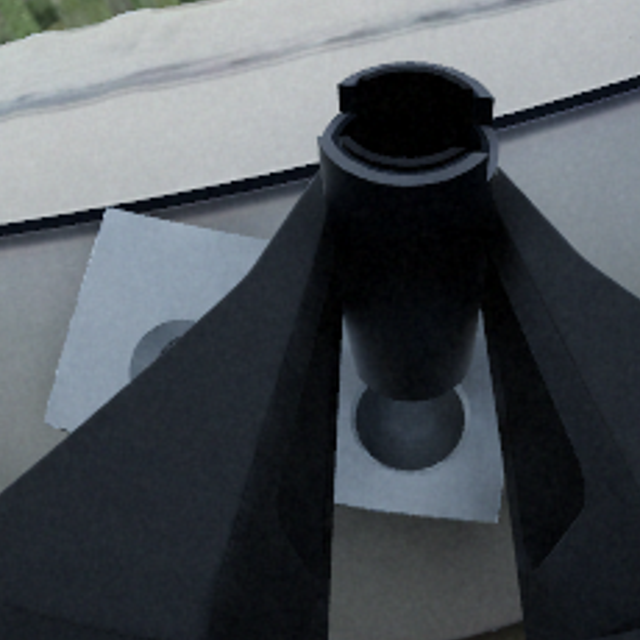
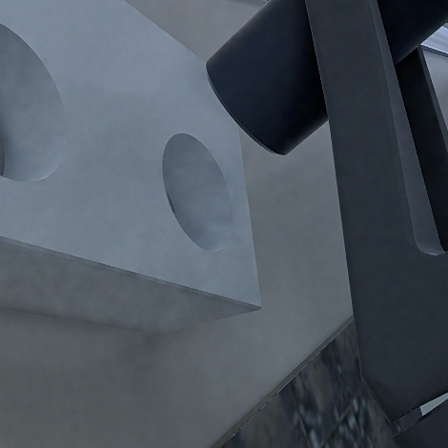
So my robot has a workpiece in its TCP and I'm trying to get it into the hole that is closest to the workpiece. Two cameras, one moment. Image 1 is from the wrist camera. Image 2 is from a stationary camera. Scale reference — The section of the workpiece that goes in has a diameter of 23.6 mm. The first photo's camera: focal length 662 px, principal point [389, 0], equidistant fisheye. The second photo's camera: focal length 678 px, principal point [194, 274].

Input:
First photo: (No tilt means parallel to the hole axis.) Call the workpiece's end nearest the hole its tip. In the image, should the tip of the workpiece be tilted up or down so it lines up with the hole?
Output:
up

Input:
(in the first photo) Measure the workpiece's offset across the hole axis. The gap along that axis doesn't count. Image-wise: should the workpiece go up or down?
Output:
Down

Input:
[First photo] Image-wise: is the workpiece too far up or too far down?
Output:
Too far up
